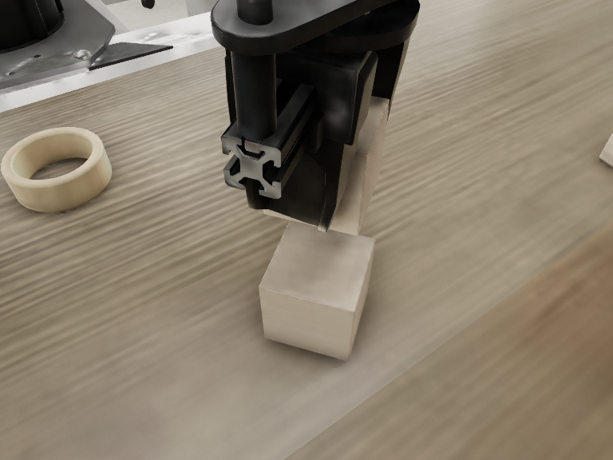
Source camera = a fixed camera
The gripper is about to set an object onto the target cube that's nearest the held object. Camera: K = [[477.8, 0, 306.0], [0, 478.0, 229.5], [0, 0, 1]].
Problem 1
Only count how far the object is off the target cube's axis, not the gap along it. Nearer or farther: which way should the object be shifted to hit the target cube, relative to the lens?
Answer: Nearer
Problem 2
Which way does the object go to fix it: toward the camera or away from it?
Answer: Toward the camera, 17.3 mm.
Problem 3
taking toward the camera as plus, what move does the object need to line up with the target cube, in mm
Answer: +17.3 mm
